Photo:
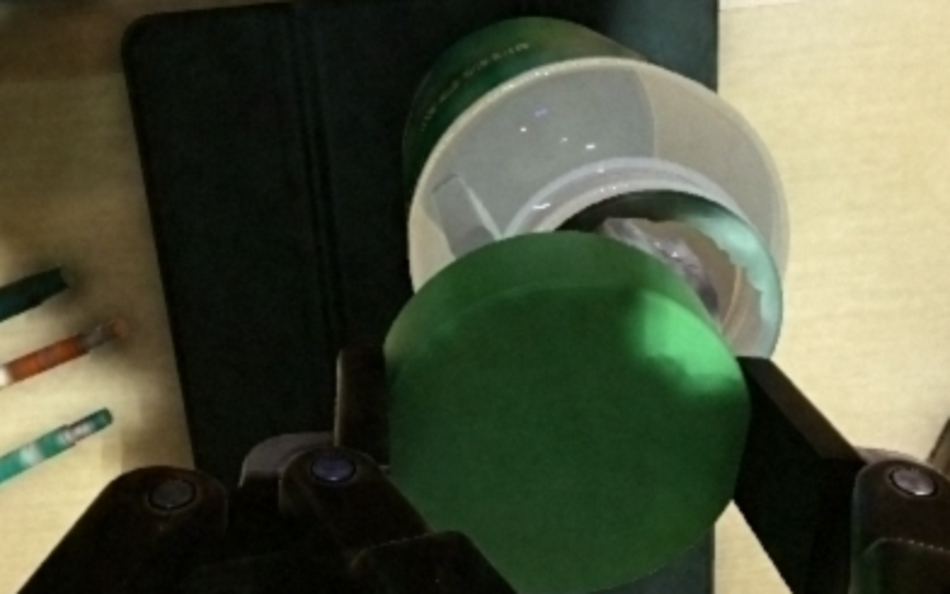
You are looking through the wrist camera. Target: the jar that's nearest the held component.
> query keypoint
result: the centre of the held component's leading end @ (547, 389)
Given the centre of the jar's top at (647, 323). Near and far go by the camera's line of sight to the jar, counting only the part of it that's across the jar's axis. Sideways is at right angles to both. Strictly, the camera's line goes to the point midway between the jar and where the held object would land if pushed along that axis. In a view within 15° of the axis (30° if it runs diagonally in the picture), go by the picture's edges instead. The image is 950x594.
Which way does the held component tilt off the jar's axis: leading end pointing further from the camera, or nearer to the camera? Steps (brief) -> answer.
If it were straight, the held component would be seen about 28° from end-on
It's seen about 32° from end-on
Its tail end leans 32 - 28 = 4° further from the camera, so its leading end points nearer to the camera
So: nearer
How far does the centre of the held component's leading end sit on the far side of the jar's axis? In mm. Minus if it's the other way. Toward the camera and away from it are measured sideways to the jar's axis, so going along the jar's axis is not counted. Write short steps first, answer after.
Leading end at (547, 389), jar at (647, 323)
Gap along the axis ≈ 4.9 mm
Pushed straight on, it lands at (543, 377)
Its miss has a component of 4.6 px further from the camera
Scale that way ≈ 5.09 px/mm
Offset = 4.6 / 5.09 = 0.9 mm
So: 0.9
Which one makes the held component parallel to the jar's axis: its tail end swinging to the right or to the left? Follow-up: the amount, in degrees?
2° right
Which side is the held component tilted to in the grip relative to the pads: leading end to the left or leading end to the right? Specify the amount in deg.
0°
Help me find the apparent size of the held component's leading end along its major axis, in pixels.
347
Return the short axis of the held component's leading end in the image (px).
296
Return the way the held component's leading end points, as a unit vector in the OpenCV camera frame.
[-0.01, -0.38, 0.93]
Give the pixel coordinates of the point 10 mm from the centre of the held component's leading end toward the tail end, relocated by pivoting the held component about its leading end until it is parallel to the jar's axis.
(557, 417)
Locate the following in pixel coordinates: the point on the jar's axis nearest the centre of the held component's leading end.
(654, 334)
